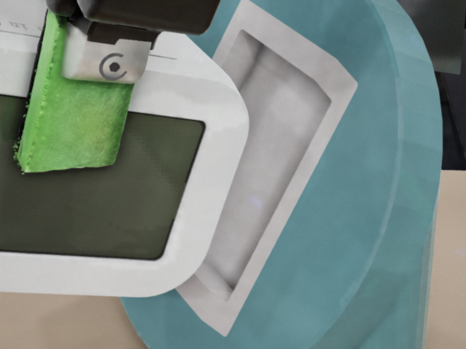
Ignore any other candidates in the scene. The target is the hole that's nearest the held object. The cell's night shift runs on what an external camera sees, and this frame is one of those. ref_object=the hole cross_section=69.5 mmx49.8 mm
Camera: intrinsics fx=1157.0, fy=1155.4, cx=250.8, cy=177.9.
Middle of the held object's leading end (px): [199, 160]
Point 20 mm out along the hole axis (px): [180, 149]
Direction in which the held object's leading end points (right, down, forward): [0.85, 0.09, 0.51]
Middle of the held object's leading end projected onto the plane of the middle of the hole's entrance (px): [235, 168]
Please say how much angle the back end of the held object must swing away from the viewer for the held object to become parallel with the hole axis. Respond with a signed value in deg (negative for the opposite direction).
-9.6
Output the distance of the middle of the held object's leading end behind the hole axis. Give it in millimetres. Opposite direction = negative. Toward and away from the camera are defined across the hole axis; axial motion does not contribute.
-1.5
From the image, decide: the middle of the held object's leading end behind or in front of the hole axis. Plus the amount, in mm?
1.5 mm in front
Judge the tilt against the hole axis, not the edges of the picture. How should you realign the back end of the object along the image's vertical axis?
Tilt it up
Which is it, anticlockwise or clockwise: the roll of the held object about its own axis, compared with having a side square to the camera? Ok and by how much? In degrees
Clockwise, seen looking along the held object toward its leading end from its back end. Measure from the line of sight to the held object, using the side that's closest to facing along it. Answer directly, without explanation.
24.5° clockwise
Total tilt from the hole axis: 11.7°
